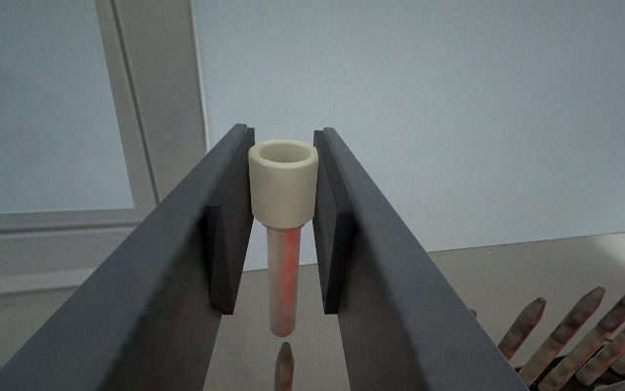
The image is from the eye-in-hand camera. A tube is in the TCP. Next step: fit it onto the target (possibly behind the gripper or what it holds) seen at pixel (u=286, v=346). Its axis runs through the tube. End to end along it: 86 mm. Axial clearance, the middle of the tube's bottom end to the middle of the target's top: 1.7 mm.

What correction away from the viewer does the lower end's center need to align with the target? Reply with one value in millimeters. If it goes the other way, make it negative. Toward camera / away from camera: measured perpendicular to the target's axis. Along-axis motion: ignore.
-9
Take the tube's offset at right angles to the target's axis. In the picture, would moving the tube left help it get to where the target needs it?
No
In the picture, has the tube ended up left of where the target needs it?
Yes
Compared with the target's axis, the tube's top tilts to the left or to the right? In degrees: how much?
left, 1.5 degrees
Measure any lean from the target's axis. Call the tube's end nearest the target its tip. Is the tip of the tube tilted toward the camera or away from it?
away
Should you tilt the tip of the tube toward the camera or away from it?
toward
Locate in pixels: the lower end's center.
(282, 324)
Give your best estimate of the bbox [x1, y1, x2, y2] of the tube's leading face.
[269, 313, 295, 337]
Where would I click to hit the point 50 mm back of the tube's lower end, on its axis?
(283, 244)
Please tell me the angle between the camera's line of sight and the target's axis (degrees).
31.9 degrees
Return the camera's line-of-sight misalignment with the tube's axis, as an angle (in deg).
32.1 degrees
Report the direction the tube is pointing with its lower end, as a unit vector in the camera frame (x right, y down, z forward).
[-0.07, 0.85, 0.52]
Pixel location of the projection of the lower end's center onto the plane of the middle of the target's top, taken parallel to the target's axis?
(282, 326)
